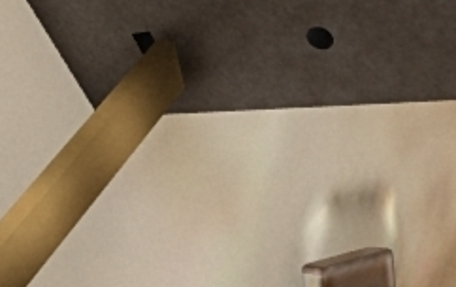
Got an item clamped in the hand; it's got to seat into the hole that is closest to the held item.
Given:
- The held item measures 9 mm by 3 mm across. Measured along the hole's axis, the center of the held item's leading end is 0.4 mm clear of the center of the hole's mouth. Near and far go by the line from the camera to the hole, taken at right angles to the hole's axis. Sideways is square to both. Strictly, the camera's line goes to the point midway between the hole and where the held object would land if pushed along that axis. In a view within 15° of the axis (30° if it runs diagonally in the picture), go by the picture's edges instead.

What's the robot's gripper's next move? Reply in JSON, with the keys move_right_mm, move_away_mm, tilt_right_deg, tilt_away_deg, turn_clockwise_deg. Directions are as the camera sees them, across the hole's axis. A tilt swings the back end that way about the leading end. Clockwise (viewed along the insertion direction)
{"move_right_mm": -2.8, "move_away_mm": 1.8, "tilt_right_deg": 2, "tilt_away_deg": -1, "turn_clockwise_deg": -16}
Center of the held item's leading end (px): (171, 63)
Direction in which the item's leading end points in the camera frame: [0.56, -0.64, 0.53]
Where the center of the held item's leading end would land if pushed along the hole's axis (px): (172, 62)
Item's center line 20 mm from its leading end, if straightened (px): (106, 150)
